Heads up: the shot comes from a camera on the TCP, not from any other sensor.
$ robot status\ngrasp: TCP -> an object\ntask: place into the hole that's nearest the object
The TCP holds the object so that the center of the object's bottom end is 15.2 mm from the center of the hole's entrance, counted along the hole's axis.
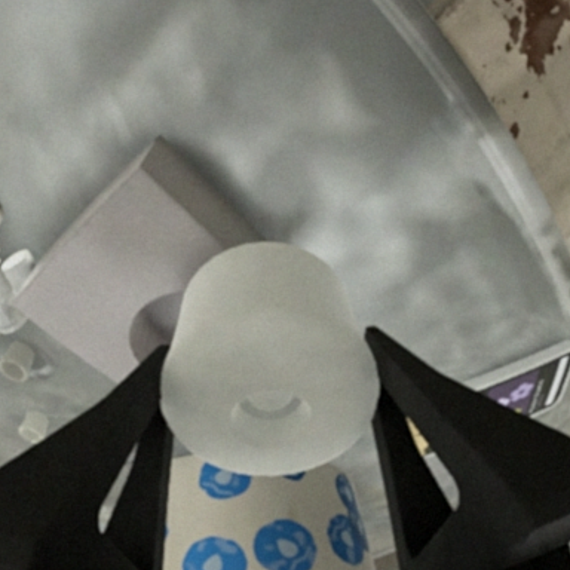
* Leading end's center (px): x=265, y=319
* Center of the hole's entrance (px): x=199, y=347
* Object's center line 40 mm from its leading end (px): x=270, y=400
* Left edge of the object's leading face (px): x=181, y=315
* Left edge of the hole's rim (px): x=129, y=342
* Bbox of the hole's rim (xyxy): [128, 290, 271, 392]
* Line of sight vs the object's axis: 32.7°
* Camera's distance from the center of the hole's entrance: 17.4 cm
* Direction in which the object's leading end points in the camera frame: [-0.03, -0.32, 0.95]
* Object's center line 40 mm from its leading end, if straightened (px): x=273, y=414
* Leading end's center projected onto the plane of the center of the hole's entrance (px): x=263, y=292
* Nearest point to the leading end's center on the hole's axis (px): x=196, y=374
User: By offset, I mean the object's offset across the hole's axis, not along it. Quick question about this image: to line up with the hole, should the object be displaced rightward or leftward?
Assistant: It should be displaced leftward.
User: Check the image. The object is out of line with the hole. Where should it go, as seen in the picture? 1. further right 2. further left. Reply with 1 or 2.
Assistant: 2
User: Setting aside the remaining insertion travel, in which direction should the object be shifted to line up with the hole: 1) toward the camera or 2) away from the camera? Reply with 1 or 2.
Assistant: 2
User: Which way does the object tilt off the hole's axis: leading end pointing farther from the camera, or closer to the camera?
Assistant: Farther
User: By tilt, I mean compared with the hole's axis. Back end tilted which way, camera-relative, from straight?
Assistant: Toward the camera.
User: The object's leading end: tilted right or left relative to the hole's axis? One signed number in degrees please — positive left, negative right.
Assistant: -1.9
